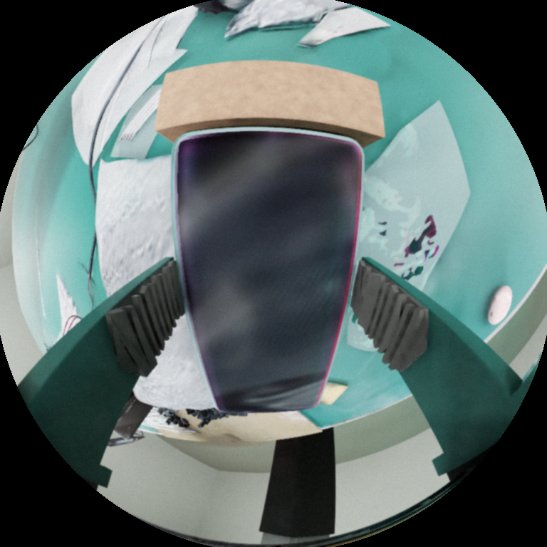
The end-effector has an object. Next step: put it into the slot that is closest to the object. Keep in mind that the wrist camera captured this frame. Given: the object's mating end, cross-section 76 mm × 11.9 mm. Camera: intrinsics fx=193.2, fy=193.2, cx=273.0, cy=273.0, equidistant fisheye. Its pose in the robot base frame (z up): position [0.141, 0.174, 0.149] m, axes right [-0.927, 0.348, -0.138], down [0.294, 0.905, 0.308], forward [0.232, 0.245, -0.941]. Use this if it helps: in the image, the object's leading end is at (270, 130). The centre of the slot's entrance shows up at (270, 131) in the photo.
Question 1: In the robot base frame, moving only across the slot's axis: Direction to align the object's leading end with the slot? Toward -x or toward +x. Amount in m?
+x, 0.0033 m
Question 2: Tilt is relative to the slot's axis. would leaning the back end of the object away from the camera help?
no
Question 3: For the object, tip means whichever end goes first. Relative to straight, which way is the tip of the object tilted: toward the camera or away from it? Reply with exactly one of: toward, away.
toward
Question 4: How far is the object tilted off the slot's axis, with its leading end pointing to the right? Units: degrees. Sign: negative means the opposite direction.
0
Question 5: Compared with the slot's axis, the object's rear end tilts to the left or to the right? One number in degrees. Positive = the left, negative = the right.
0
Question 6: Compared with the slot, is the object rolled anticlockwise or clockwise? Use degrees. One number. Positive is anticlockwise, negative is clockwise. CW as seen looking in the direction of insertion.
-1
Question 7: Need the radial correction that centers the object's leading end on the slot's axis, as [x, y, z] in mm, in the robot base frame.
[3.3, -1.3, -21.0]
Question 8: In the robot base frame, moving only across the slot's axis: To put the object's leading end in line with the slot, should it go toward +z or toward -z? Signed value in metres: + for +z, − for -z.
-0.0210
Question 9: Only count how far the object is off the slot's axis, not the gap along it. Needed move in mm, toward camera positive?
-21.3 mm
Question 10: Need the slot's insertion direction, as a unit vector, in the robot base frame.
[-0.37, -0.93, 0.00]
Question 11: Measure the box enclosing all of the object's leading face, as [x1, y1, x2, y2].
[179, 132, 358, 144]
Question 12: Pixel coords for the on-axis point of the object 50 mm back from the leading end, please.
(267, 253)
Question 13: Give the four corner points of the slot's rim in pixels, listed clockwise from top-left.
(189, 131), (349, 135), (339, 143), (197, 139)
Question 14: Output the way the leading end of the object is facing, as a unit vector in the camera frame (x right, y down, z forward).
[0.02, -0.93, -0.36]
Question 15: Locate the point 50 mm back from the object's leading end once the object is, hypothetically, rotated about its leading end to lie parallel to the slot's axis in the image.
(268, 254)
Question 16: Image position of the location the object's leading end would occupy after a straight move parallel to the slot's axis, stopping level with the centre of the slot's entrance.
(270, 111)
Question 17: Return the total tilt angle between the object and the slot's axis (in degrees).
3 degrees
